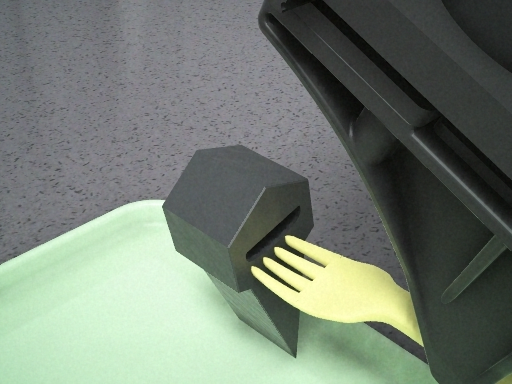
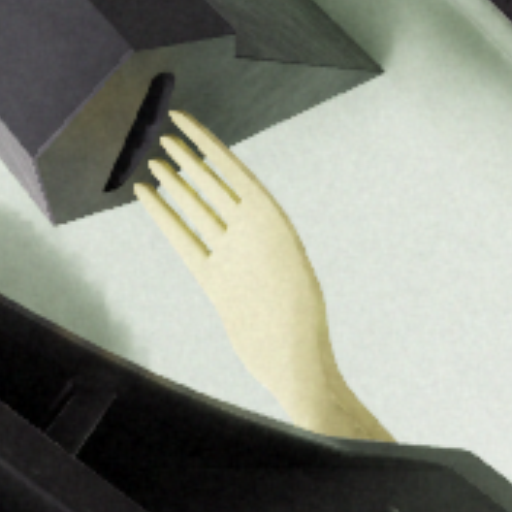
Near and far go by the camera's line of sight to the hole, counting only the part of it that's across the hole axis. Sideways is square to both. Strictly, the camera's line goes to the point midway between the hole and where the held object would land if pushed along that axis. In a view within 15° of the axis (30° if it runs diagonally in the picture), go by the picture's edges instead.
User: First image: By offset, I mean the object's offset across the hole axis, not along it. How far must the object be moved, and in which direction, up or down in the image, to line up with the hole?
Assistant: 6 mm up
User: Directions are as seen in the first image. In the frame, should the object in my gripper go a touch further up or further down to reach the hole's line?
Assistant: up
